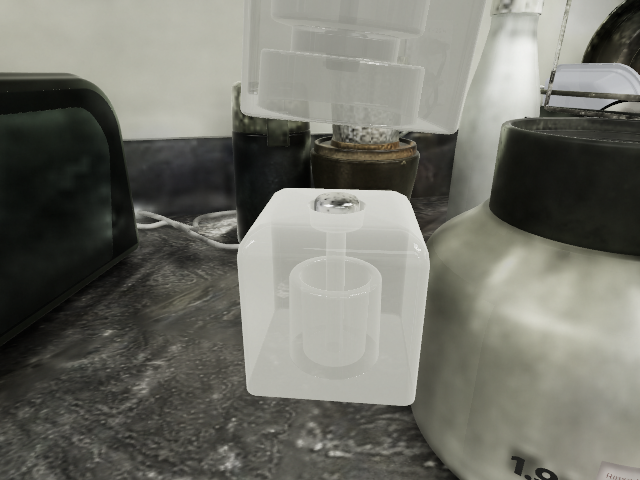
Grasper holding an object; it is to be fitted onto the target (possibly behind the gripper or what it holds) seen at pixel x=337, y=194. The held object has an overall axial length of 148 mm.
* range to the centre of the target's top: 11.9 cm
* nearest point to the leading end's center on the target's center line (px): (338, 111)
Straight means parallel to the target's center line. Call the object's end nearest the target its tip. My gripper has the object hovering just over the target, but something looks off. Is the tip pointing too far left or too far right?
Too far left.
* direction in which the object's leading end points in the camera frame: [-0.11, 0.91, 0.40]
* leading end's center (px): (336, 111)
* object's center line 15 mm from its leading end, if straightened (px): (338, 47)
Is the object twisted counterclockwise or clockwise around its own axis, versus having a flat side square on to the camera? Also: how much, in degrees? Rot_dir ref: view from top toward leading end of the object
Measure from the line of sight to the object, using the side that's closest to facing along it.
10° counterclockwise
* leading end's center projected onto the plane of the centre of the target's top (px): (335, 195)
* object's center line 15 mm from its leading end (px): (344, 48)
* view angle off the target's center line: 74°
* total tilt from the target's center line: 6°
